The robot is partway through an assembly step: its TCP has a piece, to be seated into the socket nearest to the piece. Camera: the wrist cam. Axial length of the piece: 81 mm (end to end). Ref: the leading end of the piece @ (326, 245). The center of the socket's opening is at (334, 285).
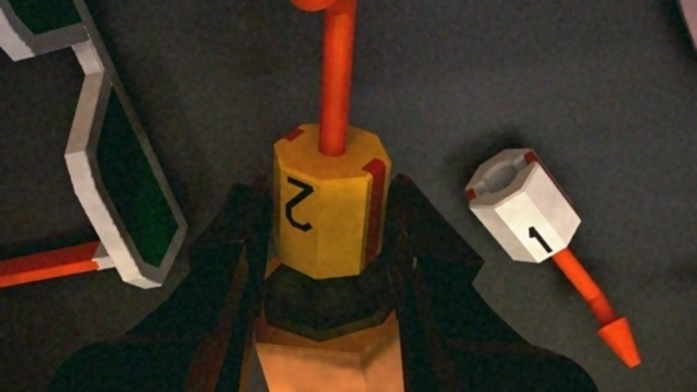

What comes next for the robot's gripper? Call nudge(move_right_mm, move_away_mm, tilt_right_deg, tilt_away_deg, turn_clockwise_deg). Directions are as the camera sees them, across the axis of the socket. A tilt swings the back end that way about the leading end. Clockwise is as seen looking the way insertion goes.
nudge(-0.2, 2.0, -12, 4, 0)
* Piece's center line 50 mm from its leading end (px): (337, 51)
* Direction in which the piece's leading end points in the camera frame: [-0.06, 0.81, 0.58]
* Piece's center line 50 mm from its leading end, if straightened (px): (284, 50)
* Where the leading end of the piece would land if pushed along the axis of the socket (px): (336, 290)
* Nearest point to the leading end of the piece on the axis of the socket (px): (324, 241)
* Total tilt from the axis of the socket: 13 degrees
